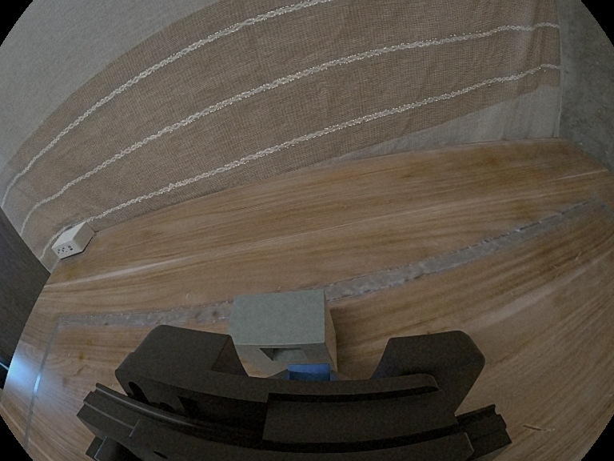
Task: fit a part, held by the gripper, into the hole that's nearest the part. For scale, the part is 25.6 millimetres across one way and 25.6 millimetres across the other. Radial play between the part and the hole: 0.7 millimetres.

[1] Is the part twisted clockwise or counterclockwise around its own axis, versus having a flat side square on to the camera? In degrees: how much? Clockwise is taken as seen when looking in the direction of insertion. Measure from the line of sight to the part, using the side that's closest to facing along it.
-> 9 degrees counterclockwise
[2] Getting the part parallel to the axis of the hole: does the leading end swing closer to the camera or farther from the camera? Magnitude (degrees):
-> 2 degrees farther
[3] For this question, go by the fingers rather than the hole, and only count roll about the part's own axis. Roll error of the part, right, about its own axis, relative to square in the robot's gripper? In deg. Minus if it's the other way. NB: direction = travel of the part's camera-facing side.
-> -10
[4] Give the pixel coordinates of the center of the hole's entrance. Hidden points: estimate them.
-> (285, 354)
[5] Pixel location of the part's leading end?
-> (311, 368)
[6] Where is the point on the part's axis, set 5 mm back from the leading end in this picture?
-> (311, 375)
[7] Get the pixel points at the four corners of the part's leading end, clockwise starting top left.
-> (287, 363), (329, 363), (333, 372), (296, 372)
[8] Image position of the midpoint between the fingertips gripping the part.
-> (308, 375)
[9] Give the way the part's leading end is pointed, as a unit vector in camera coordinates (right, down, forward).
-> [0.03, -0.70, 0.72]
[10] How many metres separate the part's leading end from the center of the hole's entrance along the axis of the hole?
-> 0.0093 m
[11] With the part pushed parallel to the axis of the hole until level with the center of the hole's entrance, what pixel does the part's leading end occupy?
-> (311, 355)
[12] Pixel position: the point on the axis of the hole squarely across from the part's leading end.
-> (284, 367)
